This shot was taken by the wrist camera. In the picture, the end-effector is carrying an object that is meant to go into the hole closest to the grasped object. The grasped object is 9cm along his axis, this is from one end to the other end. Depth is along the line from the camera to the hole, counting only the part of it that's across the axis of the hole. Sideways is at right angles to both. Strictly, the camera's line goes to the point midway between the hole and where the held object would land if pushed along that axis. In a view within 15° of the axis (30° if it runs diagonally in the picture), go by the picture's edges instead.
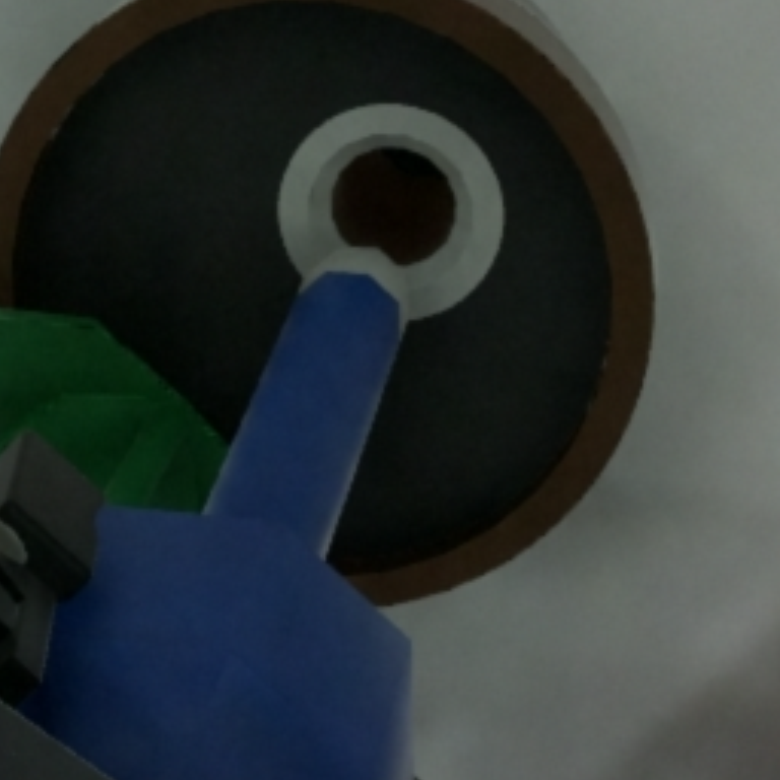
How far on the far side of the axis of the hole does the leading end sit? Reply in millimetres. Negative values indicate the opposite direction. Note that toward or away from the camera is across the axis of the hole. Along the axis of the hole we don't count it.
7.3
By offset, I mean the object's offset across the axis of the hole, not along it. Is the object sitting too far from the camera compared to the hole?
Yes
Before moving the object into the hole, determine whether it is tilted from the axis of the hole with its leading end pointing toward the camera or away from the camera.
Toward
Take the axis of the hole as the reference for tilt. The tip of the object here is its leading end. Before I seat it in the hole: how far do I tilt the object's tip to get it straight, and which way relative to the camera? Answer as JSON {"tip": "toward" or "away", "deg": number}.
{"tip": "away", "deg": 11}
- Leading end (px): (361, 284)
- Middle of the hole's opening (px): (389, 214)
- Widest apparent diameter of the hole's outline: 156 px
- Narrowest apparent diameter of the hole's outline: 147 px
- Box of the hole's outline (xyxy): [313, 139, 467, 287]
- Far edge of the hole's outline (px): (360, 281)
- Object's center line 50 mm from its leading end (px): (249, 571)
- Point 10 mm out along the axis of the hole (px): (376, 243)
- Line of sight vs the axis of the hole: 18°
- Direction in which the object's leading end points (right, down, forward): [0.25, -0.48, 0.84]
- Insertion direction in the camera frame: [0.21, -0.32, 0.93]
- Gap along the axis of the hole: 1.3 mm
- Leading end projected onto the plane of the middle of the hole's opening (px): (363, 280)
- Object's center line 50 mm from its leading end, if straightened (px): (277, 475)
